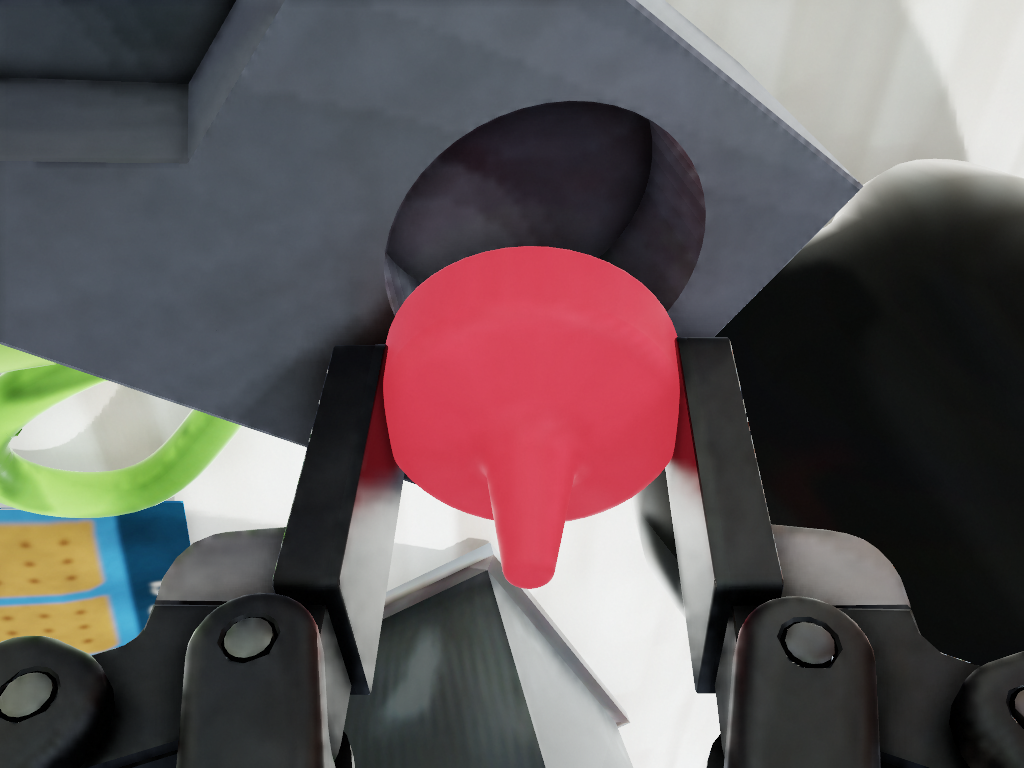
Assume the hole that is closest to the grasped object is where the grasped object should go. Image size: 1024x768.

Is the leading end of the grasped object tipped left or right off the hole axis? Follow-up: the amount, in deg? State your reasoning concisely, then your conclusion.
Leading end at (531, 367)
30 mm back along its center line: (529, 546)
If it were straight, that would be at (600, 538)
The difference has a component of 67.7 px left
At about 8.94 px/mm, that's 67.7 / 8.94 = 7.6 mm
Its tail end leans asin(7.6 / 30) = 15° that way, so its leading end points right
Answer: Right, 15°
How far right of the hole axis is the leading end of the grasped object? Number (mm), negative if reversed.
-7.9
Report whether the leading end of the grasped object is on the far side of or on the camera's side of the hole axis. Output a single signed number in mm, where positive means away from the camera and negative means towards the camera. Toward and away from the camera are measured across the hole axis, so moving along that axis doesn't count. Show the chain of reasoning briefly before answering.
Leading end at (531, 367), hole at (549, 257)
Gap along the axis ≈ 6.4 mm
Pushed straight in, it lands at (520, 337)
Its miss has a component of 61.2 px away from the camera
Scale that way ≈ 5.69 px/mm
Offset = 61.2 / 5.69 = 10.8 mm
Answer: 10.8
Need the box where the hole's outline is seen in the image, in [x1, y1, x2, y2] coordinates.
[383, 100, 705, 382]
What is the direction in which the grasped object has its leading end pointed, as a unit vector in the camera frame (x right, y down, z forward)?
[0.03, -0.68, 0.73]
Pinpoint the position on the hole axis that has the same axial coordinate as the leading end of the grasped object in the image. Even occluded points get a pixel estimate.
(563, 286)
